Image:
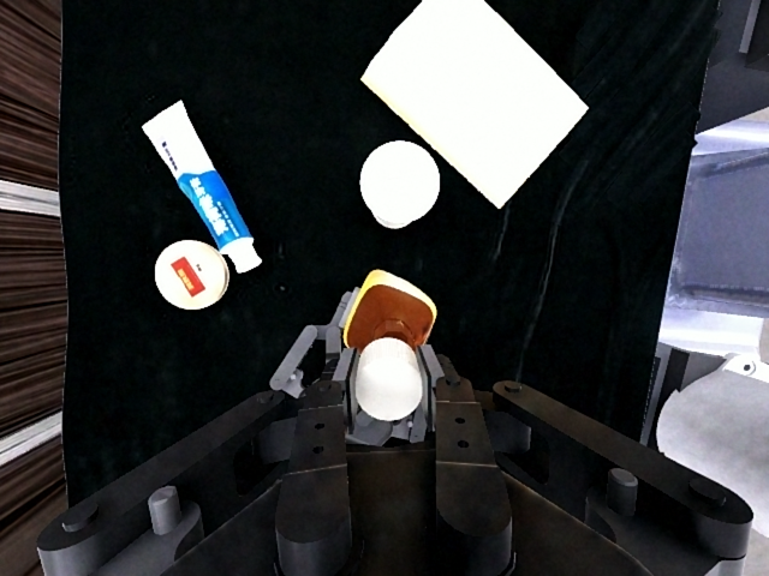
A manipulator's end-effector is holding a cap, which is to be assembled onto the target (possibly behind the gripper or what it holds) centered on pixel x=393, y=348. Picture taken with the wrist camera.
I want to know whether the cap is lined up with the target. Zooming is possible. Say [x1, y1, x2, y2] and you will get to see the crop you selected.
[330, 320, 460, 450]
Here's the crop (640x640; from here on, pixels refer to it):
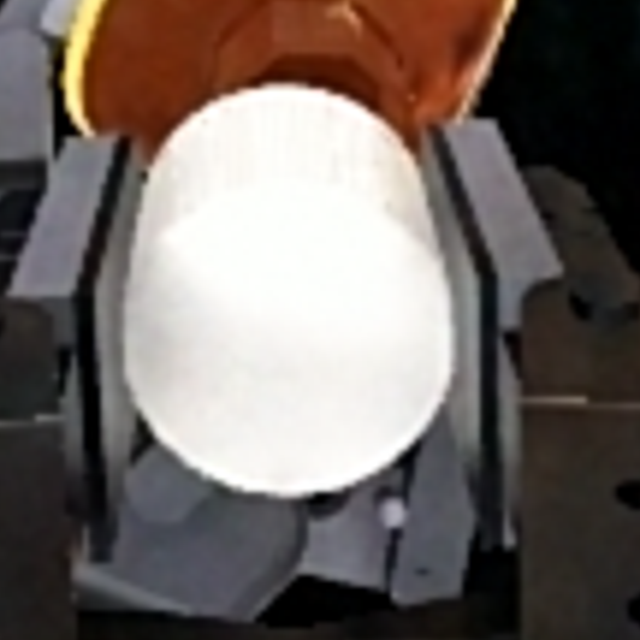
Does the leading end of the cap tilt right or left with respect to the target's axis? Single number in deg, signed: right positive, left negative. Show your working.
Leading end at [283, 223]
20 mm back along its center line: [288, 317]
If it were straight, that would be at [290, 301]
The difference has a component of 3.8 px left
At about 11.36 px/mm, that's 3.8 / 11.36 = 0.3 mm
Its tail end leans asin(0.3 / 20) = 1° that way, so its leading end points right
Final answer: 1
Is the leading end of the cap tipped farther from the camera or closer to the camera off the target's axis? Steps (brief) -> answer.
Leading end at [283, 223]
20 mm back along its center line: [288, 317]
If it were straight, that would be at [290, 301]
The difference has a component of 15.0 px farther from the camera
At about 10.95 px/mm, that's 15.0 / 10.95 = 1.4 mm
Its tail end leans asin(1.4 / 20) = 4° that way, so its leading end points closer to the camera
Final answer: closer
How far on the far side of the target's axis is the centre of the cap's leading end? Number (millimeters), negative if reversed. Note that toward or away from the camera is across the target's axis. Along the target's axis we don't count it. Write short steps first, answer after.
Leading end at [283, 223], target at [313, 140]
Gap along the axis ≈ 14.8 mm
Pushed straight on, it lands at [279, 177]
Its miss has a component of 33.0 px farther from the camera
Scale that way ≈ 8.87 px/mm
Offset = 33.0 / 8.87 = 3.7 mm
Final answer: 3.7
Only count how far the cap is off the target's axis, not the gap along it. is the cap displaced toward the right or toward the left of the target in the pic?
toward the left
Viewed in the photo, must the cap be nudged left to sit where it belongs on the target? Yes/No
No
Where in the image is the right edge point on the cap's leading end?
[427, 207]
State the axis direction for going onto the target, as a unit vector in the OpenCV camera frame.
[-0.02, -0.10, 0.99]
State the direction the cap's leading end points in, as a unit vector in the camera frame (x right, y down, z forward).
[-0.01, -0.17, 0.99]
